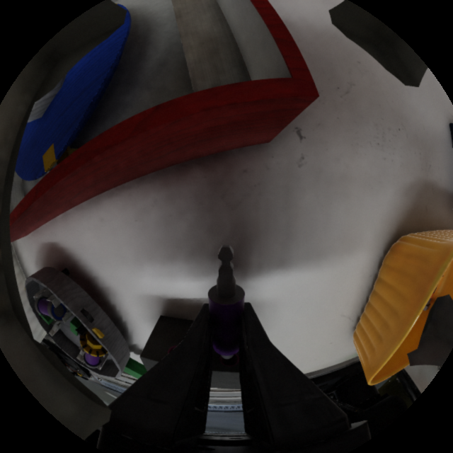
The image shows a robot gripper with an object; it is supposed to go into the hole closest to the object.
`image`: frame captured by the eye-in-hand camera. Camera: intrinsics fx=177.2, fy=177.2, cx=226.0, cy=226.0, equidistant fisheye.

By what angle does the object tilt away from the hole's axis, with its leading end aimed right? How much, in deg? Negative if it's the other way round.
3
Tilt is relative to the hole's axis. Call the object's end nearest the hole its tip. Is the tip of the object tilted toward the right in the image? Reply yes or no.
yes
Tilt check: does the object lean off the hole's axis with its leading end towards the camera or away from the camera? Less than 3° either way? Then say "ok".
ok
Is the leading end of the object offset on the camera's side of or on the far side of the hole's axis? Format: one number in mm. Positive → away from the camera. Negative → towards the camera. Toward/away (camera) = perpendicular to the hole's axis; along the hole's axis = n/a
-0.2
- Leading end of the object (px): [227, 355]
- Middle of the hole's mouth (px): [229, 358]
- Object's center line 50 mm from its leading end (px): [226, 304]
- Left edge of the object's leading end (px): [221, 355]
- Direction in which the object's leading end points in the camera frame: [0.01, 0.96, 0.28]
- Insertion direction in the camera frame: [-0.05, 0.96, 0.26]
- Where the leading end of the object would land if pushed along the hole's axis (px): [226, 358]
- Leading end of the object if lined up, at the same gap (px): [229, 355]
